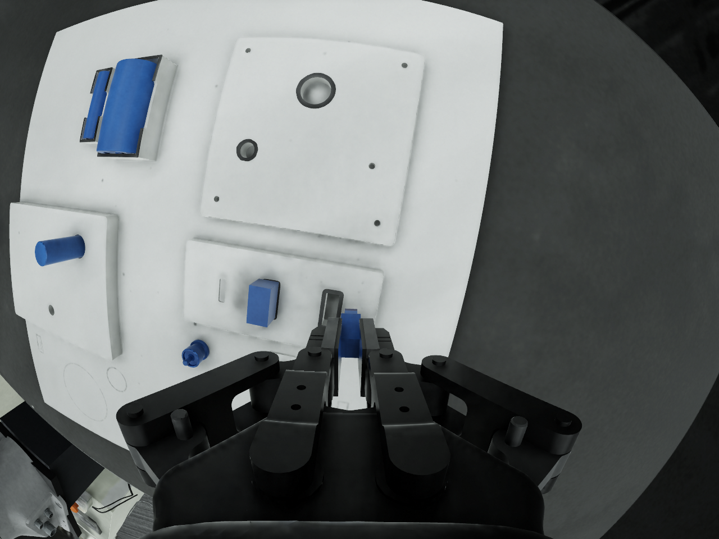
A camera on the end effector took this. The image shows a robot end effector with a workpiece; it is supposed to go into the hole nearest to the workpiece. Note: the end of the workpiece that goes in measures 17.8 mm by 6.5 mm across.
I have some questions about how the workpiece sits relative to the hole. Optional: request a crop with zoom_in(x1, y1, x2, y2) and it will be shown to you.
zoom_in(300, 270, 400, 370)
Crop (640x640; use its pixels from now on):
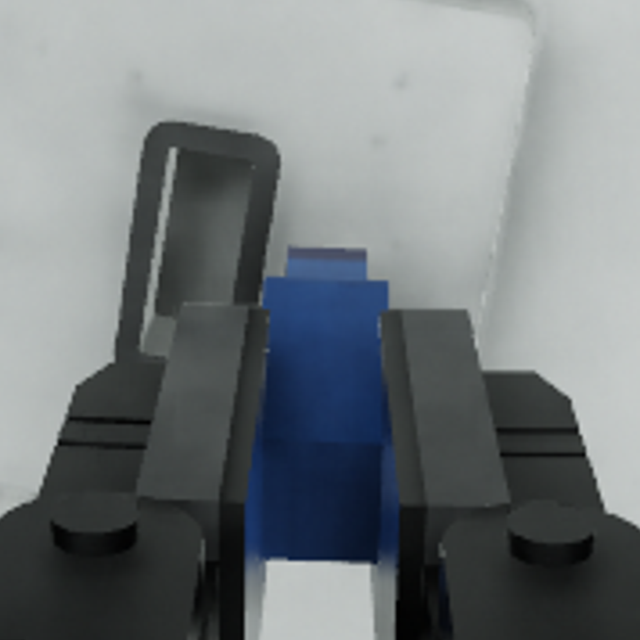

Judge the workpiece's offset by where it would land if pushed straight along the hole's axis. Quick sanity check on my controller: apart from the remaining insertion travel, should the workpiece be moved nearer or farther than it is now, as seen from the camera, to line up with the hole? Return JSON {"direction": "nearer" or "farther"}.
{"direction": "nearer"}

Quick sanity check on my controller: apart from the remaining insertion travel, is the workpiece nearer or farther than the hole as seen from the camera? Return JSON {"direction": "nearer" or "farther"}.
{"direction": "farther"}

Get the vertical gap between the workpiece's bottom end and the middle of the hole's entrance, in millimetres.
9.7 mm

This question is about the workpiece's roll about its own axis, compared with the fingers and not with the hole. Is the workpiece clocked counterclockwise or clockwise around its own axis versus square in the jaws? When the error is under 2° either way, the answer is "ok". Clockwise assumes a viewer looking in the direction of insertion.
ok

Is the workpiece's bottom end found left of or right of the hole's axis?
right

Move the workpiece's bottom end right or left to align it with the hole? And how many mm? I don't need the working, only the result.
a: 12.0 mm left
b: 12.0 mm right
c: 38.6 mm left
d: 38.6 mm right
a

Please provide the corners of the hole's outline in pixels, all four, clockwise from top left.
(169,145), (256,160), (221,370), (137,355)

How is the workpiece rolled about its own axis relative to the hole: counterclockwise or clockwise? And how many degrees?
counterclockwise, 7.0°

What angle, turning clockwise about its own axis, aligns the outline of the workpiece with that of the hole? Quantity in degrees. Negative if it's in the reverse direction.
7.0

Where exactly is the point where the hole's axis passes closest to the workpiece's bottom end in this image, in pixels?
(183,296)

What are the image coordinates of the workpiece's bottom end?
(323,348)

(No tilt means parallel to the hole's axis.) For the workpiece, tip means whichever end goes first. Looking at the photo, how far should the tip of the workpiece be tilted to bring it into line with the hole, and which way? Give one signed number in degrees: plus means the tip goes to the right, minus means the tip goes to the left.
2.5°

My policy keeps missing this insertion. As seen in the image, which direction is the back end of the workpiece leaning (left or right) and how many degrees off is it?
Right, 2.5 degrees

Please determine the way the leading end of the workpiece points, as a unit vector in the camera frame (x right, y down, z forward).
[-0.02, -0.26, 0.97]

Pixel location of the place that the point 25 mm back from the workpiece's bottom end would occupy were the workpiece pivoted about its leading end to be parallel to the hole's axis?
(309,470)

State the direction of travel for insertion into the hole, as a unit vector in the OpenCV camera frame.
[0.01, -0.18, 0.98]

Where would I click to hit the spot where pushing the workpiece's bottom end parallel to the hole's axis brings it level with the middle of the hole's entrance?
(327,309)

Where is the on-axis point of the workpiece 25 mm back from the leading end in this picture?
(319,494)

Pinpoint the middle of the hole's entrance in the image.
(195,259)

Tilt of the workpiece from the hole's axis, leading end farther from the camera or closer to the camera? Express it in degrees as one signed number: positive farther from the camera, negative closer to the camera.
-3.9

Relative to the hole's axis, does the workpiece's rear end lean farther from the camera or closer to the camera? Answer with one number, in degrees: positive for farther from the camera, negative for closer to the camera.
3.9
